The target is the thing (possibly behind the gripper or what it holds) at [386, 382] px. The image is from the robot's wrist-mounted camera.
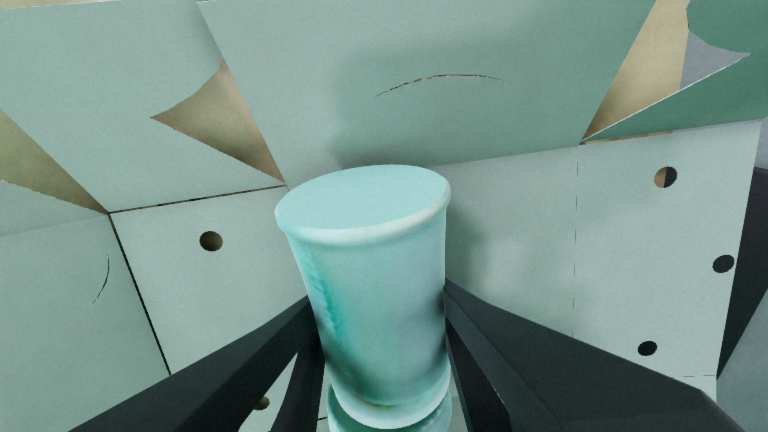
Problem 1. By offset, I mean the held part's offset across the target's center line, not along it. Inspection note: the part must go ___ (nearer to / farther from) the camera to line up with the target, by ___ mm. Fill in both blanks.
Farther from, 3.1 mm

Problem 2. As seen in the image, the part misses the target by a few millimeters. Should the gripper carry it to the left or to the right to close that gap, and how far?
To the left, 2.8 mm

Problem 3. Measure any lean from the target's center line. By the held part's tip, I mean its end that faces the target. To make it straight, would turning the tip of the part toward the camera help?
Yes
